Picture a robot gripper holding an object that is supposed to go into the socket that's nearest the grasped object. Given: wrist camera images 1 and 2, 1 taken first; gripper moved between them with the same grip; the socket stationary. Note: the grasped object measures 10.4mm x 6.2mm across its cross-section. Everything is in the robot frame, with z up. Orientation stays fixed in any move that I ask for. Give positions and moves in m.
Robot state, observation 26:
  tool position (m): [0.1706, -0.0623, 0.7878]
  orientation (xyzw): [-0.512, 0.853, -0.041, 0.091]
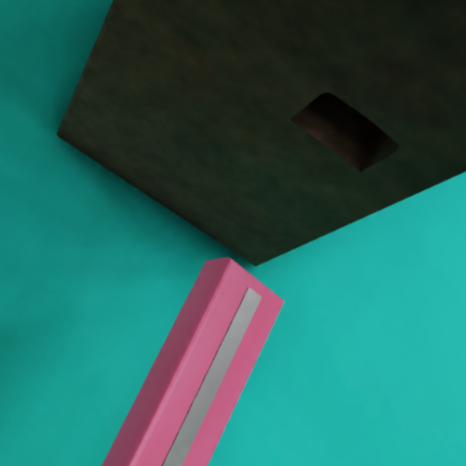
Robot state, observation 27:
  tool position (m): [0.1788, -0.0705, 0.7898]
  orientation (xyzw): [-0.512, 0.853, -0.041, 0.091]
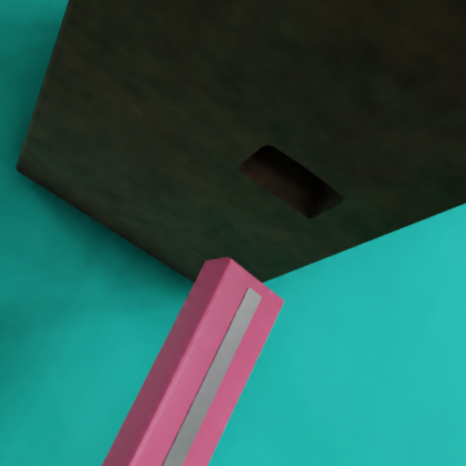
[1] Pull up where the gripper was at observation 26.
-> [0.1706, -0.0623, 0.7878]
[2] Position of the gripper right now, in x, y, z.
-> [0.1788, -0.0705, 0.7898]
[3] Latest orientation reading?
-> [-0.512, 0.853, -0.041, 0.091]
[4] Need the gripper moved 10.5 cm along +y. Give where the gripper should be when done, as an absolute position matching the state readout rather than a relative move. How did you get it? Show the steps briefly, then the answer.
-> Now at [0.1788, -0.0705, 0.7898]
Move by [0.0000, 0.1050, 0.0000]
x: 0.1788 + 0.0000 = 0.1788
y: -0.0705 + 0.1050 = 0.0345
z: 0.7898 + 0.0000 = 0.7898
Answer: [0.1788, 0.0345, 0.7898]
